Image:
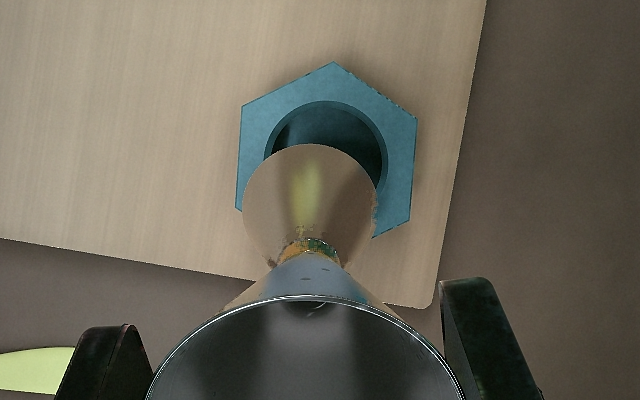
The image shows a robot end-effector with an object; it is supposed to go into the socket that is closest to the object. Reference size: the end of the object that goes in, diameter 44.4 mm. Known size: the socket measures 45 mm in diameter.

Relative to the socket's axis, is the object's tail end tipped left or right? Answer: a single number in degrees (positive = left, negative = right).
-1
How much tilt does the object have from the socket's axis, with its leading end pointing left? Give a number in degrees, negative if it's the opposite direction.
1
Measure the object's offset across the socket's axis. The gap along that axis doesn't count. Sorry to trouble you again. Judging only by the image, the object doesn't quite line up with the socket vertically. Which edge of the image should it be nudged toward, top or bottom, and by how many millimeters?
Top, 15.5 mm
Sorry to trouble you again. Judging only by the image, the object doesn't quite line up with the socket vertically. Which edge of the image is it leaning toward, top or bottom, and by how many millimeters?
Bottom, 15.5 mm
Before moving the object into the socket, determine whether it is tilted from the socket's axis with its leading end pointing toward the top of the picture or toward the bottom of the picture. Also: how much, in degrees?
Up, 13 deg
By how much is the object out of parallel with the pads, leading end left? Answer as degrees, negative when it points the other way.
1
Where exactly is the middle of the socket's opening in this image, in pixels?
(325, 163)
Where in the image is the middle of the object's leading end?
(310, 210)
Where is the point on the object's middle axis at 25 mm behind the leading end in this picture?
(309, 236)
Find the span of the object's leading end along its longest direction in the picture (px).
136 px
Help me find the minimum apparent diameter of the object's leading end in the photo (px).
130 px
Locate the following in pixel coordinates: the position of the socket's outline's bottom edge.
(325, 225)
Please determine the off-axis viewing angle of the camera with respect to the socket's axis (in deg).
0 deg
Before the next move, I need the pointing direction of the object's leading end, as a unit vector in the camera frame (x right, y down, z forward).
[-0.01, -0.27, 0.96]
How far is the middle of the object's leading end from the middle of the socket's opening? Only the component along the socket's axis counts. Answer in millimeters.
Unclear when looking along the axis: probably 5 to 28 mm. A look from the side would help.
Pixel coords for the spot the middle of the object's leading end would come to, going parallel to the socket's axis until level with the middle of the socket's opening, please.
(312, 206)
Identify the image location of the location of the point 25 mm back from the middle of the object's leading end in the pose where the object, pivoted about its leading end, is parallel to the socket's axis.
(307, 217)
